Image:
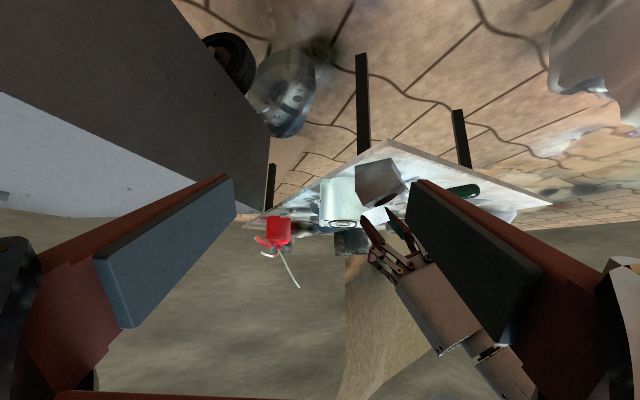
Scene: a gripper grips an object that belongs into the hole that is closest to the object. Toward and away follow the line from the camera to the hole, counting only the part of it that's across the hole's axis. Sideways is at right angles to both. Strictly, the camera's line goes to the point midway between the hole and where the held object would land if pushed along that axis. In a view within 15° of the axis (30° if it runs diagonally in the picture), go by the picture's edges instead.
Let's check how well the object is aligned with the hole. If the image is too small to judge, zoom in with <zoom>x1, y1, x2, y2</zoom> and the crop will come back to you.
<zoom>320, 170, 420, 270</zoom>
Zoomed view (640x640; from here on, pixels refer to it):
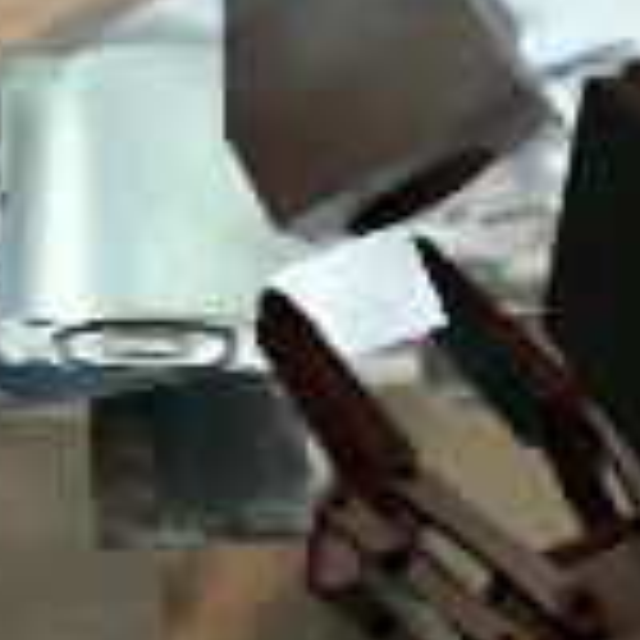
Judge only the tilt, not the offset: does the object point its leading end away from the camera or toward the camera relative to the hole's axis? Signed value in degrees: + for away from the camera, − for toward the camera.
-9
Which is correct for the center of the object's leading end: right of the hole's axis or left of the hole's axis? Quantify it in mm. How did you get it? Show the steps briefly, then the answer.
Leading end at (338, 251), hole at (419, 194)
Gap along the axis ≈ 4.2 mm
Pushed straight in, it lands at (330, 238)
Its miss has a component of 99.1 px left
Scale that way ≈ 3.82 px/mm
Offset = 99.1 / 3.82 = 25.9 mm
Final answer: 25.9 mm left
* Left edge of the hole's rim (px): (348, 232)
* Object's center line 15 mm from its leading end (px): (359, 304)
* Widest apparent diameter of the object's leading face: 145 px
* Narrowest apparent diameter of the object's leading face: 10 px
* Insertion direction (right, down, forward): [-0.39, -0.85, 0.36]
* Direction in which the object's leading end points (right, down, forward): [-0.34, -0.92, 0.19]
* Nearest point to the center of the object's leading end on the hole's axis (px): (427, 207)
